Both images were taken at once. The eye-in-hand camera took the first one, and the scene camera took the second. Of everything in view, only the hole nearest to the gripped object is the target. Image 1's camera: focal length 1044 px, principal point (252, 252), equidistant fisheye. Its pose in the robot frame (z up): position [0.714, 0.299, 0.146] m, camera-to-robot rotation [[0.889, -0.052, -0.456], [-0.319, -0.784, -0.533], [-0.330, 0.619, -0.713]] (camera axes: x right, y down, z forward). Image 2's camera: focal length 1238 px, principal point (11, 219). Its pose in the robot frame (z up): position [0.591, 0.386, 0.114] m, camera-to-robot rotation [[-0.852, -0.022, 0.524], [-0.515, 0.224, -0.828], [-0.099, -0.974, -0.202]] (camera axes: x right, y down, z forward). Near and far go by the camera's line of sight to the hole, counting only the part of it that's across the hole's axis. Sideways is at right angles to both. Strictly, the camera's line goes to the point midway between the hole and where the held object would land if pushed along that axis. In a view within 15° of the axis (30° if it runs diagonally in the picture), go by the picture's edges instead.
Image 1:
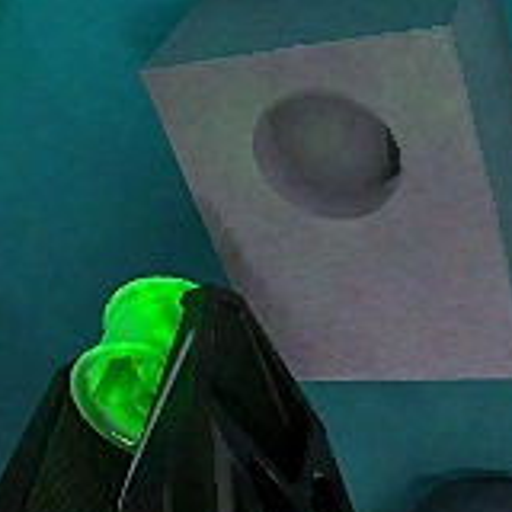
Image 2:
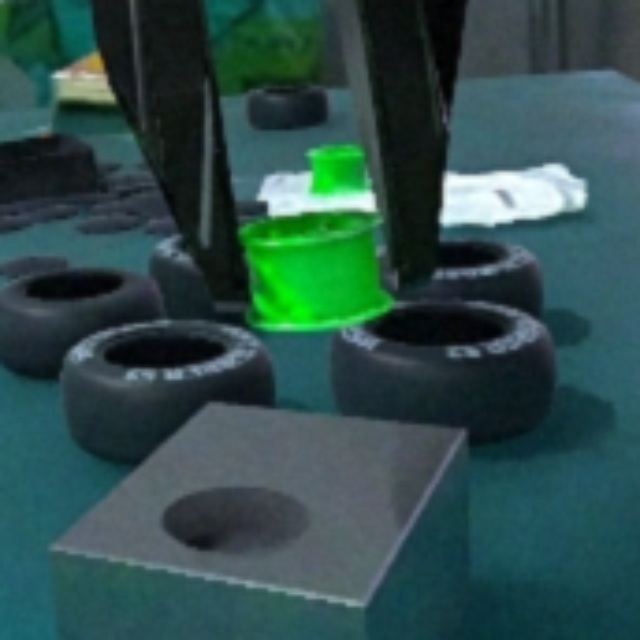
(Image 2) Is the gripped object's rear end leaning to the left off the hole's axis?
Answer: yes

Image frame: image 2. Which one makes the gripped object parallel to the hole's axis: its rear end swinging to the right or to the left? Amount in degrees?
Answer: 4.4 deg right

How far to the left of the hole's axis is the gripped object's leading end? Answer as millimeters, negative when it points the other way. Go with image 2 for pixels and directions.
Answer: -13

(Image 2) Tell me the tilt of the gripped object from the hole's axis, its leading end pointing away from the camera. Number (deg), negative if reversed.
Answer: -2.0
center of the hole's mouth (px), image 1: (325, 157)
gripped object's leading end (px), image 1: (180, 337)
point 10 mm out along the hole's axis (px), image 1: (304, 198)
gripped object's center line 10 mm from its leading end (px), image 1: (155, 393)
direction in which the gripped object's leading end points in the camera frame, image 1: [0.25, -0.62, 0.75]
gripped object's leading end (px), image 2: (318, 310)
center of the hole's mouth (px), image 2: (235, 517)
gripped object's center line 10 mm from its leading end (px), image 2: (308, 241)
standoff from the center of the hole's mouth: 31 mm
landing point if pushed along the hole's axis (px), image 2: (328, 514)
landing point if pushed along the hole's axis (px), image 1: (260, 195)

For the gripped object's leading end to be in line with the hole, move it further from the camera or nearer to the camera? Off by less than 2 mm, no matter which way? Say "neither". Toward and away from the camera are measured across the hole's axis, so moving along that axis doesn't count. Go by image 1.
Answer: nearer

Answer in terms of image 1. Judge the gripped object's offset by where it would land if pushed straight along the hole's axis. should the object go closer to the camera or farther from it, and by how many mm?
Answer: closer to the camera, 12 mm
